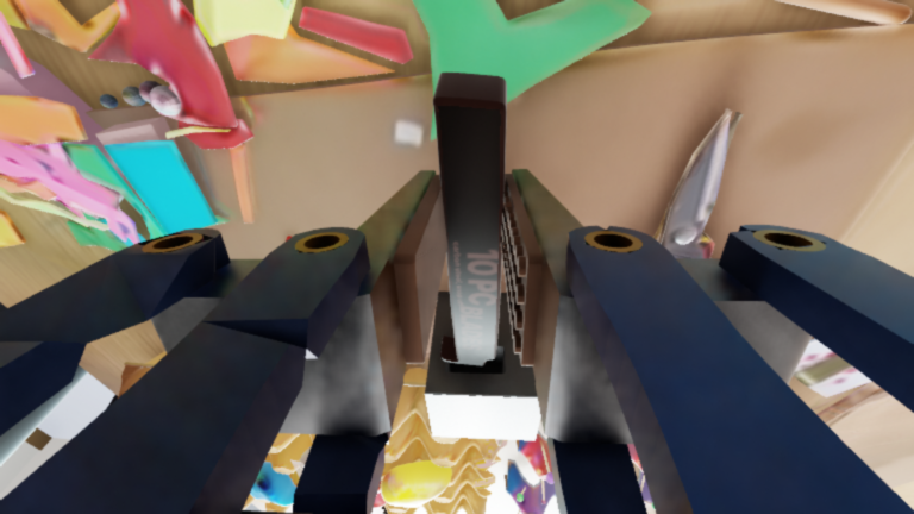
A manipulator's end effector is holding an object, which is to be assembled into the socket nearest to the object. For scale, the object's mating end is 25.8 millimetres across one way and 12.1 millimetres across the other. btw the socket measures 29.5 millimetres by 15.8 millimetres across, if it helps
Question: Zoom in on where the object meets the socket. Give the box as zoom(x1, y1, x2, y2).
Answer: zoom(350, 140, 590, 380)
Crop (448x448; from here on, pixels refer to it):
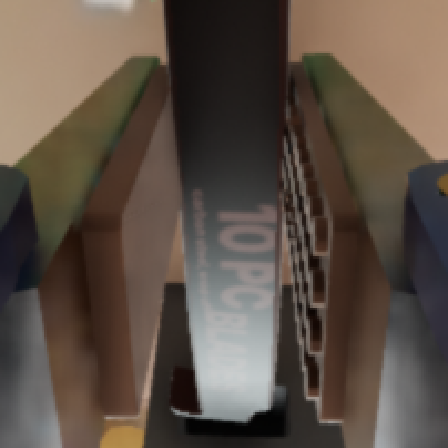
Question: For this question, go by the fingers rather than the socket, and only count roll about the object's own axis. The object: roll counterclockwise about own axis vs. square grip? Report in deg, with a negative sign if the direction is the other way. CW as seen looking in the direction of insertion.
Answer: -3
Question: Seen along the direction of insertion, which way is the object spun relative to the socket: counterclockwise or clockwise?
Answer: It's spun clockwise.
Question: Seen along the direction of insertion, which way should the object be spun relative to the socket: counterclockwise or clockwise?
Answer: It should be spun counterclockwise.
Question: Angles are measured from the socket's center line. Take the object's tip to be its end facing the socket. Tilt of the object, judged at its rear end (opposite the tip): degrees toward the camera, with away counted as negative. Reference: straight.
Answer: 10°
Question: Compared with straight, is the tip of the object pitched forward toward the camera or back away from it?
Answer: The tip is pitched back away from the camera.
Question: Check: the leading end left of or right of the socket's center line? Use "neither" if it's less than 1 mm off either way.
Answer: Left
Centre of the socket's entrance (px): [233, 409]
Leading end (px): [222, 400]
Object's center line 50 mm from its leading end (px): [218, 298]
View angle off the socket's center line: 33 degrees
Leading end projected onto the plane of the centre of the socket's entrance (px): [223, 409]
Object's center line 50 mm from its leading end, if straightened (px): [218, 264]
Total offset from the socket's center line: 3 mm
